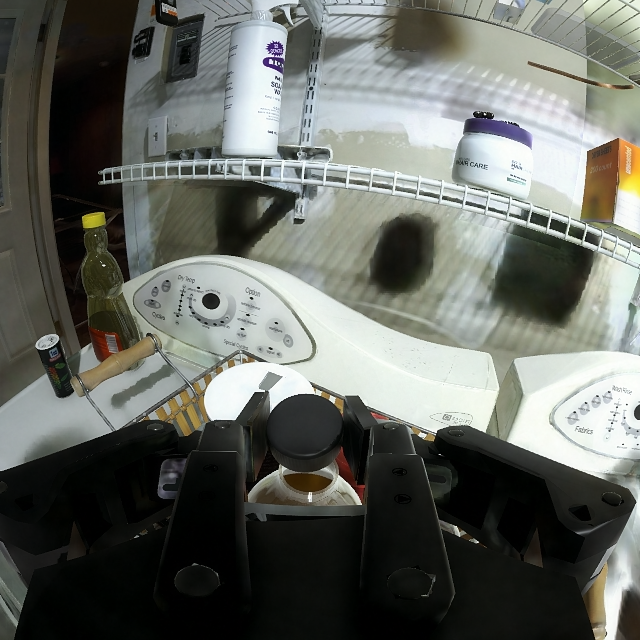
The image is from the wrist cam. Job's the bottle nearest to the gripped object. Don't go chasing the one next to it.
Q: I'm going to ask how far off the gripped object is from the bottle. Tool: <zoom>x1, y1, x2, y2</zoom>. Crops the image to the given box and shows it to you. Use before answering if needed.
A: <zoom>230, 380, 390, 540</zoom>
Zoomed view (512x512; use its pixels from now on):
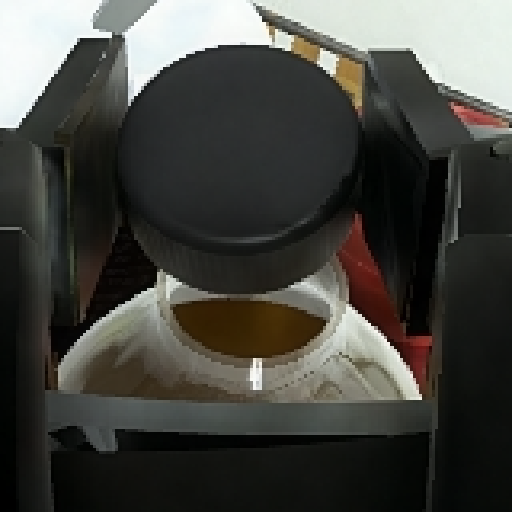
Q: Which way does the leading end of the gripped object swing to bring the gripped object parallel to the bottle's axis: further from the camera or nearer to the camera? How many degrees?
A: Nearer, 12°
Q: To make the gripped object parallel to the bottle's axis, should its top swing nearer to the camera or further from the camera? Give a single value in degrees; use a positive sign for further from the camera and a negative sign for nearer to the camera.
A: +12
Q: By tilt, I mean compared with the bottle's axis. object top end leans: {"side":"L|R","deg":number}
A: {"side":"L","deg":3}
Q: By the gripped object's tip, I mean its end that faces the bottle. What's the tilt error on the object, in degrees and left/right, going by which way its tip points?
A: 3° right
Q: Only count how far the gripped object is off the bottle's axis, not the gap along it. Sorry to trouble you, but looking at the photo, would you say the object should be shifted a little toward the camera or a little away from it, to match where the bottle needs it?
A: toward
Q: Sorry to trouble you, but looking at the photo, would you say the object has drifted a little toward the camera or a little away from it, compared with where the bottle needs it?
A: away
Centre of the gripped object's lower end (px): (242, 191)
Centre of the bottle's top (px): (251, 285)
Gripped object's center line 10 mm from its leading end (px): (242, 151)
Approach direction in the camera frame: [-0.10, 0.88, 0.47]
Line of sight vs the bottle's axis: 35°
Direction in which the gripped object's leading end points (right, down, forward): [-0.03, 0.77, 0.64]
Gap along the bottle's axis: 0.0154 m
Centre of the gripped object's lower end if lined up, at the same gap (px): (261, 217)
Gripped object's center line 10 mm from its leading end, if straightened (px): (249, 139)
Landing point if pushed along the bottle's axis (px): (234, 260)
